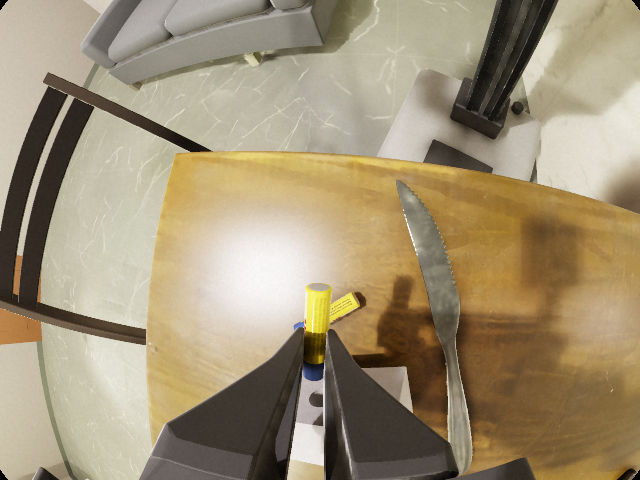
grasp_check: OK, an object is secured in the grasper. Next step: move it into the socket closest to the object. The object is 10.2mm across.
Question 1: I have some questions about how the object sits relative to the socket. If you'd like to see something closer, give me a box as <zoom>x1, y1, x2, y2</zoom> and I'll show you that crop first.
<zoom>240, 290, 380, 430</zoom>
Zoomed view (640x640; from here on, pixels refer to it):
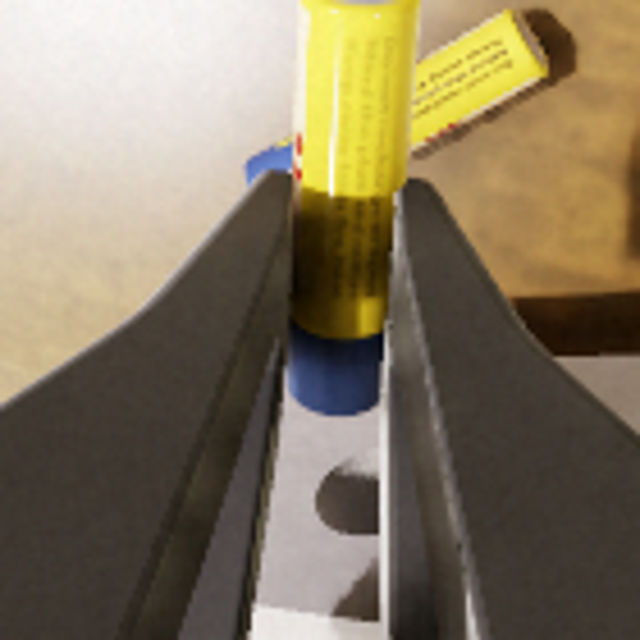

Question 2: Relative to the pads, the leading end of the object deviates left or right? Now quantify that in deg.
0 degrees

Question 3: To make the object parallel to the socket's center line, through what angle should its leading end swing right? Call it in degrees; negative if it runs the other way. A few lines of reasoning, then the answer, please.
Leading end at [337, 393]
30 mm back along its center line: [352, 134]
If it were straight, that would be at [239, 144]
The difference has a component of 108.7 px right
At about 11.38 px/mm, that's 108.7 / 11.38 = 9.6 mm
Its back end leans asin(9.6 / 30) = 19° that way, so its leading end points left
Answer: 19
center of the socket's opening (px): [376, 489]
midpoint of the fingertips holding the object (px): [343, 224]
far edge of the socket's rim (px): [360, 452]
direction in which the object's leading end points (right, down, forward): [-0.05, 0.98, 0.21]
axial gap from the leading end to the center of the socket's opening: 14.5 mm
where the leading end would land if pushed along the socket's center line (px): [377, 489]
